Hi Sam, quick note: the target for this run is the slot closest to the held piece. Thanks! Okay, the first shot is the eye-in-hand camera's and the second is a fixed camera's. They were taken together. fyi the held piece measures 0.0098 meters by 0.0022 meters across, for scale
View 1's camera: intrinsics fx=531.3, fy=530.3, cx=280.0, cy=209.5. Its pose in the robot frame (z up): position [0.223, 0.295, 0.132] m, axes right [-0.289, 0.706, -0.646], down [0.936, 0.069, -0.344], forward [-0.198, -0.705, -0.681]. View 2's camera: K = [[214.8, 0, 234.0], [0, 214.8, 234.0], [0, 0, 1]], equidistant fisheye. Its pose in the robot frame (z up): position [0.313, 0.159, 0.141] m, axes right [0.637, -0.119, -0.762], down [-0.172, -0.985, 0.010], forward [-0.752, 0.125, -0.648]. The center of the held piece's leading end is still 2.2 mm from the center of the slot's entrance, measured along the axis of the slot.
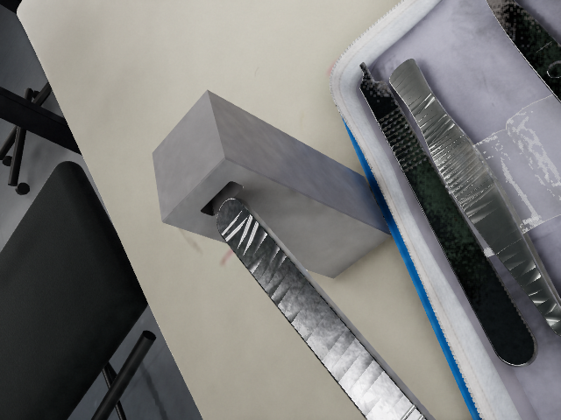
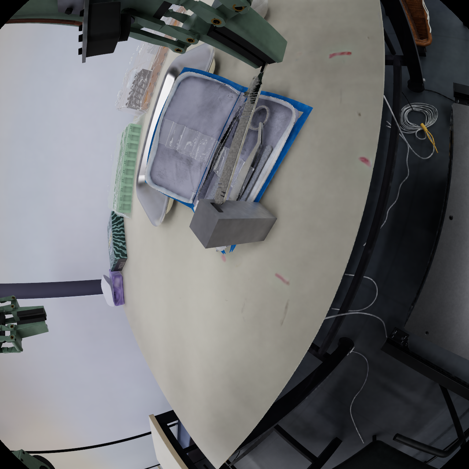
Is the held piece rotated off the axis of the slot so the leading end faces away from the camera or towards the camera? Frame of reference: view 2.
towards

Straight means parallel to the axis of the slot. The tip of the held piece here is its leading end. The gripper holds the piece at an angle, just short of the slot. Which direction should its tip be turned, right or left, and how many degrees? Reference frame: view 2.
Left, 7 degrees

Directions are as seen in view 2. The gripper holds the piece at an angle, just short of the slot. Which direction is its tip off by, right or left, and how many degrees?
Right, 7 degrees

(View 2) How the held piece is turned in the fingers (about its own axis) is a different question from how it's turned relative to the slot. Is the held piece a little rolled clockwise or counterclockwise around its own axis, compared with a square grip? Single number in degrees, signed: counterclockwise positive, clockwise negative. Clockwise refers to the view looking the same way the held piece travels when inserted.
8
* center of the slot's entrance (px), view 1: (221,199)
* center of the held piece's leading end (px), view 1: (223,206)
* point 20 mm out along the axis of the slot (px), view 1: (238,268)
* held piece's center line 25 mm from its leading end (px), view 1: (280,275)
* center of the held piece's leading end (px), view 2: (218,204)
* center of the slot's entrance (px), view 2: (216,207)
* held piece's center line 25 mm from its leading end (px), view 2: (229,169)
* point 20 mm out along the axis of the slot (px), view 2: (228,181)
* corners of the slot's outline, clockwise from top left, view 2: (209,202), (214,202), (224,212), (218,212)
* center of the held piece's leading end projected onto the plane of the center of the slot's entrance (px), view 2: (216,207)
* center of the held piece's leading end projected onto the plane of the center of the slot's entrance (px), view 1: (221,199)
